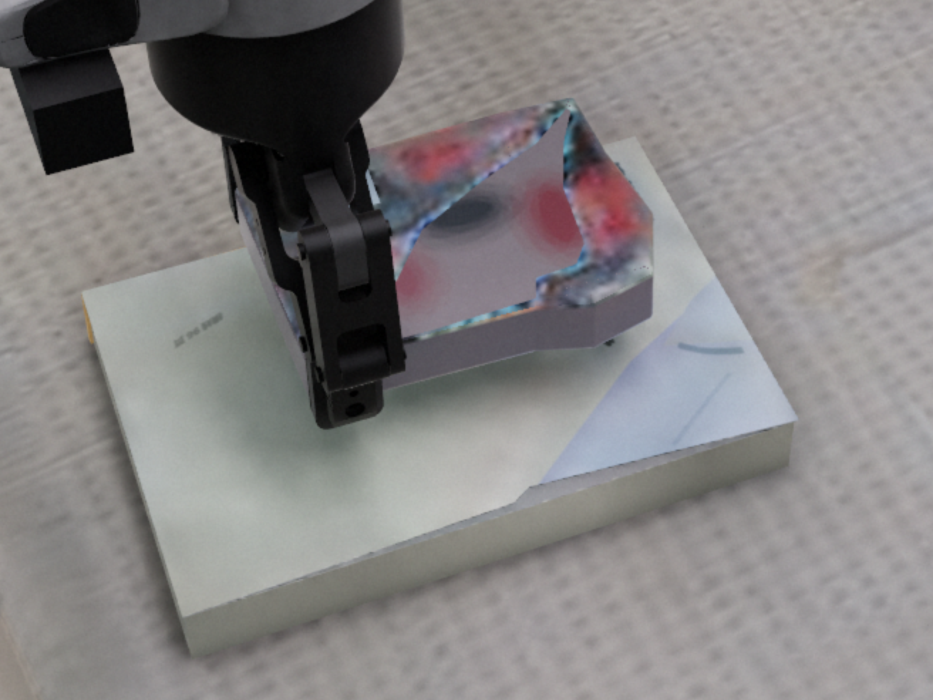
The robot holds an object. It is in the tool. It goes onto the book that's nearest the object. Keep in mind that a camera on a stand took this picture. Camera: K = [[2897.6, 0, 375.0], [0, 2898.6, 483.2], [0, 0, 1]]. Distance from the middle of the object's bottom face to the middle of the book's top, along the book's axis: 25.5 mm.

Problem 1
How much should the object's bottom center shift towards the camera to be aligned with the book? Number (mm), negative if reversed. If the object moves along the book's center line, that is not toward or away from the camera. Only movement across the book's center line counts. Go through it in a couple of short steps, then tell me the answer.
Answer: Bottom at (458, 278), book at (422, 360)
Gap along the axis ≈ 25.5 mm
Pushed straight on, it lands at (459, 330)
Its miss has a component of 28.8 px away from the camera
Scale that way ≈ 2.28 px/mm
Offset = 28.8 / 2.28 = 12.6 mm
=> +12.6
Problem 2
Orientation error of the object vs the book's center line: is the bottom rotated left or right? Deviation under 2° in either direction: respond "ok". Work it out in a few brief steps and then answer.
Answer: Bottom at (458, 278)
20 mm back along its center line: (455, 235)
If it were straight, that would be at (457, 236)
The difference has a component of 1.7 px left
At about 3.12 px/mm, that's 1.7 / 3.12 = 0.5 mm
Its top leans asin(0.5 / 20) = 1° that way, so its bottom points right
=> ok
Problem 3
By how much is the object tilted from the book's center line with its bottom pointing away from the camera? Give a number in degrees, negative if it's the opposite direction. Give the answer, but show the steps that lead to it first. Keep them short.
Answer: If it were straight, the object would be seen about 42° from end-on
It's seen about 43° from end-on
Its top leans 43 - 42 = 1° away from the camera, so its bottom points towards the camera
=> -1
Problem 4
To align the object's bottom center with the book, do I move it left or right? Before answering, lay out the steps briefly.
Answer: Bottom at (458, 278), book at (422, 360)
Gap along the axis ≈ 25.5 mm
Pushed straight on, it lands at (459, 330)
Its miss has a component of 37.3 px right
Scale that way ≈ 3.02 px/mm
Offset = 37.3 / 3.02 = 12.4 mm
=> left
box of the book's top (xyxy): [60, 134, 806, 615]
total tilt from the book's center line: 2°
